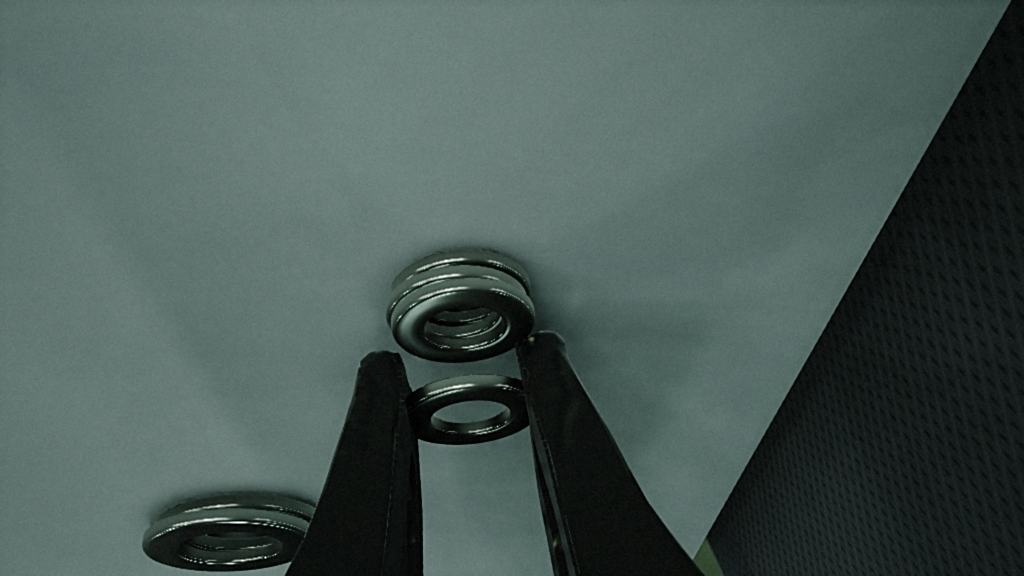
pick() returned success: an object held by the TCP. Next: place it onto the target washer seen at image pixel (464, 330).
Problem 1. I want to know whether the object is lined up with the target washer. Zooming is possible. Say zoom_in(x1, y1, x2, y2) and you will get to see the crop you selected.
zoom_in(250, 220, 520, 490)
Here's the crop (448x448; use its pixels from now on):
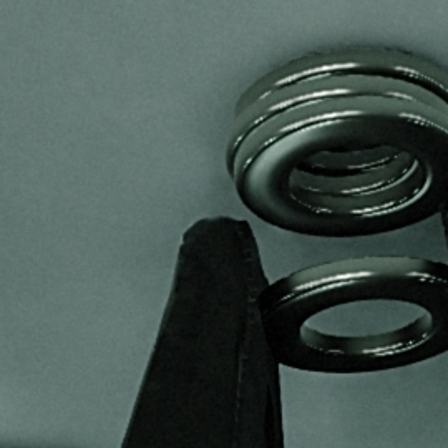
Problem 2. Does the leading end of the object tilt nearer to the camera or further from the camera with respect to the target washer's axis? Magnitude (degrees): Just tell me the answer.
nearer, 1°
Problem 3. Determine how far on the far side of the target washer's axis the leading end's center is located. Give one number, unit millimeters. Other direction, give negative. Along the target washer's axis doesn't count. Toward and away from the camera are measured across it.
8.1
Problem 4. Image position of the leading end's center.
(364, 308)
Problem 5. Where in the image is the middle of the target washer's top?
(355, 182)
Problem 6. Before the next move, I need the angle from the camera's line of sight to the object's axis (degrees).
66°
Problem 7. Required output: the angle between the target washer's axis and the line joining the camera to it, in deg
59°
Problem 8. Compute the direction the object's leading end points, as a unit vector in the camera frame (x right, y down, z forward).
[-0.11, -0.84, 0.53]
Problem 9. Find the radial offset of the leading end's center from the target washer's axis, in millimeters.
8.1 mm
